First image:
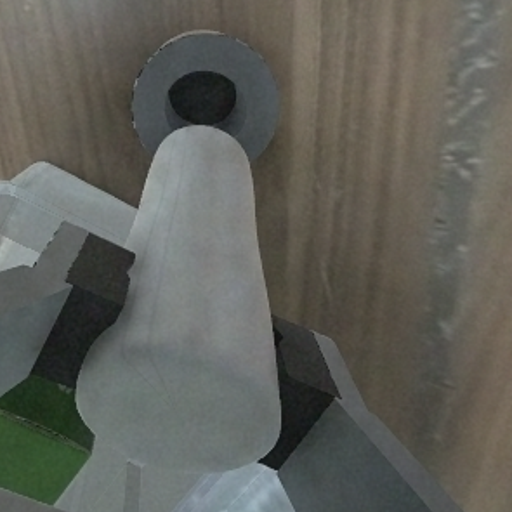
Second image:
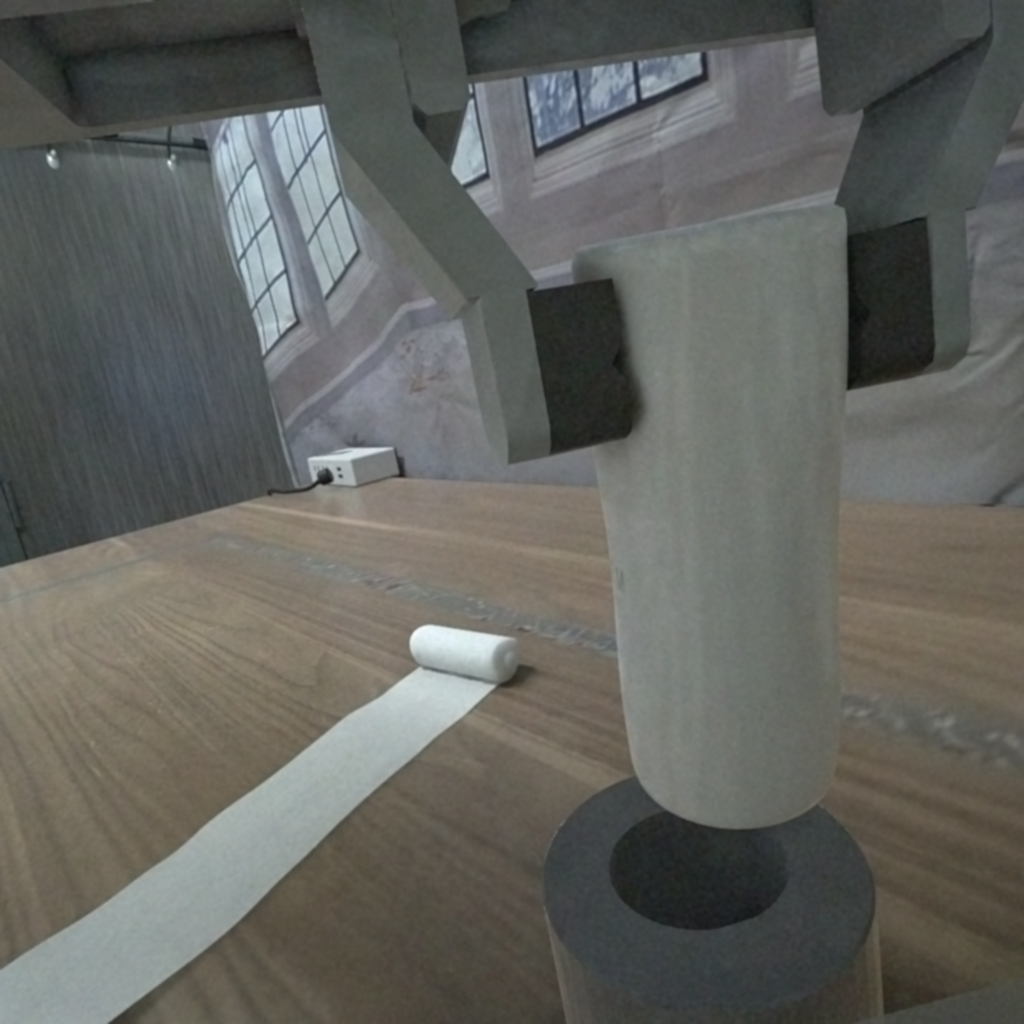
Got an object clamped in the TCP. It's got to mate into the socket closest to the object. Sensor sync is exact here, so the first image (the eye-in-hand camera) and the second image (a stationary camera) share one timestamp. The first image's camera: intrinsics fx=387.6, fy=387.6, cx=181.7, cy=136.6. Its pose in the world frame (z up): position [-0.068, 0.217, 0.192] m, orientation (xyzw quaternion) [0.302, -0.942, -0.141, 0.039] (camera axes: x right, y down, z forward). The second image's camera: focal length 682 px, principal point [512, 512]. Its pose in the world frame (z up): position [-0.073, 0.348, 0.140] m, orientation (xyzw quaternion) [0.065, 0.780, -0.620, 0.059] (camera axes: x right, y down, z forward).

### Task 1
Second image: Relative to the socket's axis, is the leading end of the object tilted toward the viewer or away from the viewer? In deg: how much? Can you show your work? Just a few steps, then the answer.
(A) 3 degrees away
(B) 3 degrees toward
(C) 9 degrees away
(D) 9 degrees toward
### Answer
If it were straight, the object would be seen about 56° from end-on
It's seen about 47° from end-on
Its back end leans 56 - 47 = 9° toward the viewer, so its leading end points away from the viewer
Answer: C
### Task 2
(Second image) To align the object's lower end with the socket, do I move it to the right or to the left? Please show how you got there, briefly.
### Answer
Leading end at [731, 758], socket at [696, 861]
Gap along the axis ≈ 27.8 mm
Pushed straight in, it lands at [747, 903]
Its miss has a component of 45.8 px to the right
Scale that way ≈ 5.89 px/mm
Offset = 45.8 / 5.89 = 7.8 mm
Answer: left
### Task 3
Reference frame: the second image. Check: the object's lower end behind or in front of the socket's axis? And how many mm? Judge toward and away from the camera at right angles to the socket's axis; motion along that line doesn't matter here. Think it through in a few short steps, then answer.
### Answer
The second image: leading end at [731, 758], socket at [696, 861]
The first image: leading end at [202, 164], socket at [205, 110]
Let g be the gap along the axis, d the offset away from the second image's camera, and s the offset to the right in the second image
s ≈ 7.8 mm
In the second image it looks 14.4 mm out along the axis: 0.75 g + 0.66 d - 0.02 s = 14.4
In the first image it looks -4.6 mm across the axis (right is positive): 0.87 d + 0.49 s = -4.6
Solving: g = 27.9 mm, d = -9.7 mm
Answer: in front, 9.7 mm
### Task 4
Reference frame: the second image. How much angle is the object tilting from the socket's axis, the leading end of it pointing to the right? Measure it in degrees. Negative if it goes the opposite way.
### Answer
-2
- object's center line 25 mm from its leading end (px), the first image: [198, 208]
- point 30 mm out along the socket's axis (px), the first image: [209, 131]
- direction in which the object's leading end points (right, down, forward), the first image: [0.09, -0.41, 0.91]
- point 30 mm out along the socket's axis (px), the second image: [677, 715]
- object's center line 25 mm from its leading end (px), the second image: [723, 623]
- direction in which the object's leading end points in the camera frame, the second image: [0.16, 0.92, 0.37]
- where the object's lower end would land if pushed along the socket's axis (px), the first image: [199, 139]
